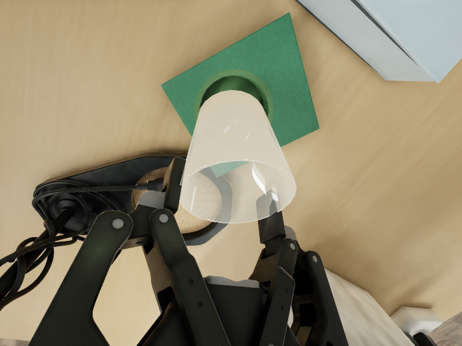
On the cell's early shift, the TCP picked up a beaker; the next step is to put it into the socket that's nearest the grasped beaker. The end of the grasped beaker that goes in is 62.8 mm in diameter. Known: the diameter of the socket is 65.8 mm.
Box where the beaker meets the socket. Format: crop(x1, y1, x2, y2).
crop(140, 10, 350, 220)
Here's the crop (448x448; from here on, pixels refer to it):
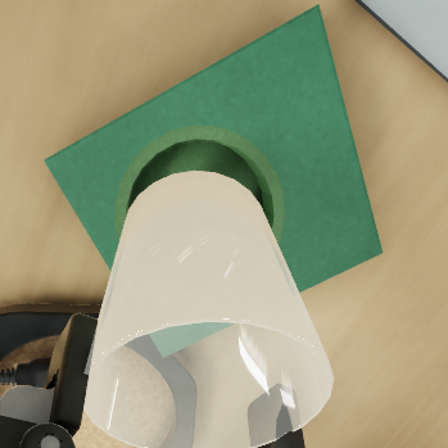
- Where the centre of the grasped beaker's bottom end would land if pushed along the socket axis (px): (192, 233)

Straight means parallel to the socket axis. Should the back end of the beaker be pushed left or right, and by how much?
Right, 3°

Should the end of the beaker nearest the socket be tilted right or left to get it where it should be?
left
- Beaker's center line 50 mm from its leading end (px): (201, 327)
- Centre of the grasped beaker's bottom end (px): (195, 239)

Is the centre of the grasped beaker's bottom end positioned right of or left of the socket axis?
Left

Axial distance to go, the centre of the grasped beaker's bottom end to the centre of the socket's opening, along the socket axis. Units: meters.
Unclear from nearly end-on: about 0.0010 to 0.0210 m. A look from the side would help.
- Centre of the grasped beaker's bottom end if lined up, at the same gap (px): (204, 227)
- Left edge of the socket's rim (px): (125, 223)
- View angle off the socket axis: 12°
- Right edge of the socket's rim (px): (273, 220)

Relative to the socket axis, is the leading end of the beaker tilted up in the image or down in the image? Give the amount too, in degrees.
Up, 24°
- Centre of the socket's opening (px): (200, 222)

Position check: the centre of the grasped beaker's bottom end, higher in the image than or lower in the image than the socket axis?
Lower

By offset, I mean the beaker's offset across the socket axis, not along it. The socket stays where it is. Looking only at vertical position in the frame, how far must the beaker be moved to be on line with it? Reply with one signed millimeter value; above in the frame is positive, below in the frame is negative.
+4.7 mm
